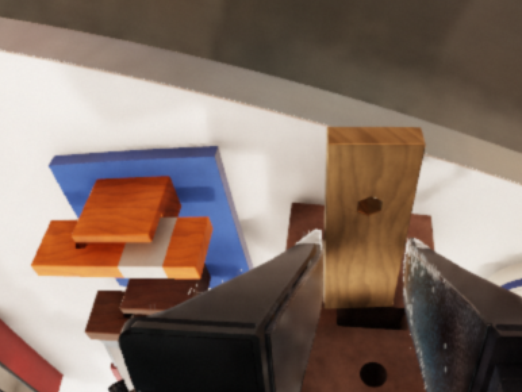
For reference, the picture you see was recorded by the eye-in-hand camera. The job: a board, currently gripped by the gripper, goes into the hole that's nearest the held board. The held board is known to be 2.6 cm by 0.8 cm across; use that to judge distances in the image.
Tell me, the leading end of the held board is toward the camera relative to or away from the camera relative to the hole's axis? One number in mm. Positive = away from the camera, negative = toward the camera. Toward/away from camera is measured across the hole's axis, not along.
0.8
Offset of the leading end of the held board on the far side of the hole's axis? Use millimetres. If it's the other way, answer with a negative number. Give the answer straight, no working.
0.8
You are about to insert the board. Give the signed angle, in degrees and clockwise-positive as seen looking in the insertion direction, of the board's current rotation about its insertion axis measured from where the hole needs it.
-5°
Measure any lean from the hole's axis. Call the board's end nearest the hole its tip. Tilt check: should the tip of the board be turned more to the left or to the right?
left
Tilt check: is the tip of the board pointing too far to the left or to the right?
right
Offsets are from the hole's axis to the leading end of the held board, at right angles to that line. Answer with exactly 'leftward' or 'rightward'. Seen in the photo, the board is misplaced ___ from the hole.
leftward
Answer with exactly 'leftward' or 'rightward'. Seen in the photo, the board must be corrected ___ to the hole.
rightward
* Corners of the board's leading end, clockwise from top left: (323, 292), (390, 289), (392, 307), (324, 309)
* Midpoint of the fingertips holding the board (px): (364, 245)
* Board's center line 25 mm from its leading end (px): (362, 260)
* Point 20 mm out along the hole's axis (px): (380, 289)
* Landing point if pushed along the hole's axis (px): (355, 310)
